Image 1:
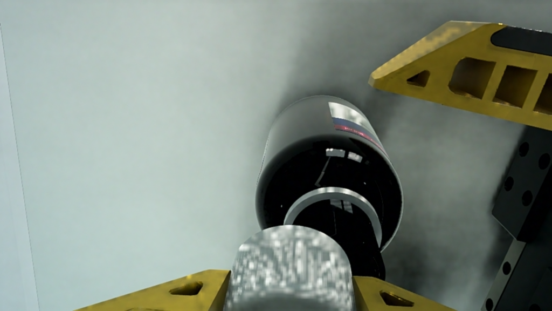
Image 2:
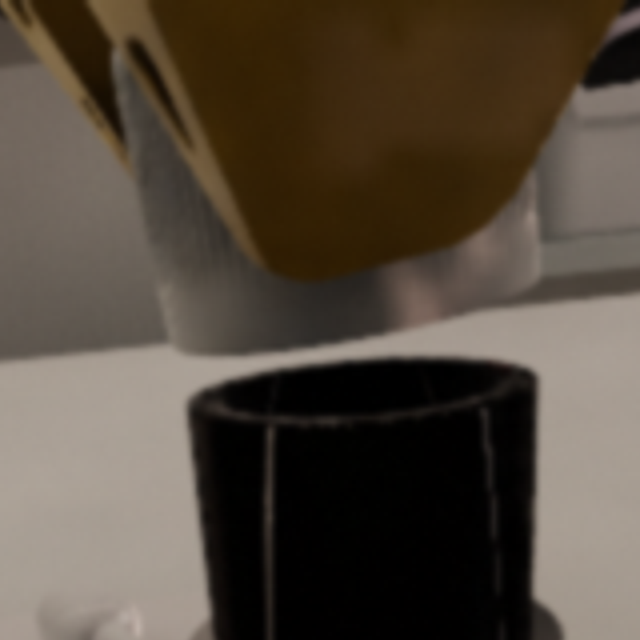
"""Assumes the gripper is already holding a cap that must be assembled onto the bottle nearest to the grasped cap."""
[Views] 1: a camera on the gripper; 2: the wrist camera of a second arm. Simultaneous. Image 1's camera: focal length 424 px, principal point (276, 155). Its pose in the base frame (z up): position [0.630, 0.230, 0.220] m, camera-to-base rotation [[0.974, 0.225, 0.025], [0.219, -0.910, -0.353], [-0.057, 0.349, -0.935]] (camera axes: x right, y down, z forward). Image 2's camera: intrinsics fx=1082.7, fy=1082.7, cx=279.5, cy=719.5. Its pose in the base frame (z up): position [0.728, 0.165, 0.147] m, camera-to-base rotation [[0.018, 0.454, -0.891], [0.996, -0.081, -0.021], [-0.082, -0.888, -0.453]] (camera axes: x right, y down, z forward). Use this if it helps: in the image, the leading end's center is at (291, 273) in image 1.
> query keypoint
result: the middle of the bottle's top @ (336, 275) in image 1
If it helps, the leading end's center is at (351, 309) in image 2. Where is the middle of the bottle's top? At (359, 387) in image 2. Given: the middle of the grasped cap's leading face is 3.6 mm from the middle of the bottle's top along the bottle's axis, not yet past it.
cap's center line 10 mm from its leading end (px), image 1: (289, 305)
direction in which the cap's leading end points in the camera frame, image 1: [0.06, -0.45, 0.89]
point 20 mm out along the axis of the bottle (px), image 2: (342, 34)
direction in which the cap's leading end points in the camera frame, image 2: [0.18, 0.86, 0.47]
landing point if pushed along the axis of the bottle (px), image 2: (354, 360)
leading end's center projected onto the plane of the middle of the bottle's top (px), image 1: (291, 263)
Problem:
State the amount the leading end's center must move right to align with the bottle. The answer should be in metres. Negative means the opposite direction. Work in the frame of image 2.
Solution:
0.000
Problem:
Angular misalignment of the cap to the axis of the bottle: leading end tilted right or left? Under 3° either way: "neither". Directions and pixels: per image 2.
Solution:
right
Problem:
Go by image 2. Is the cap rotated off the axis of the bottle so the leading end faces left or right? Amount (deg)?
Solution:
6° right
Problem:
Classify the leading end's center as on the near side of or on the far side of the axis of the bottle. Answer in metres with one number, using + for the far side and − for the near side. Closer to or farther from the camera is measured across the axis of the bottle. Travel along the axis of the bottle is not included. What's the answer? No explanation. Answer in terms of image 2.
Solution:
0.011
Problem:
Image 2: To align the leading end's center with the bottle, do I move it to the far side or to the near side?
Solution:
near side
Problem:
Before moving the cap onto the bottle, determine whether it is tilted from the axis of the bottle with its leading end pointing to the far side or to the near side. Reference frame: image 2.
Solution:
far side
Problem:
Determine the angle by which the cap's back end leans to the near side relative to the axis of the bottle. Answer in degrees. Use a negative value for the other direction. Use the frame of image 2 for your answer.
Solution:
2
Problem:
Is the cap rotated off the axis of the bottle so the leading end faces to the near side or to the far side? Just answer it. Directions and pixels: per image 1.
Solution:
near side
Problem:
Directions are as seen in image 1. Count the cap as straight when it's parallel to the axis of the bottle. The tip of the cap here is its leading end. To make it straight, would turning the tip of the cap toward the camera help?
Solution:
No
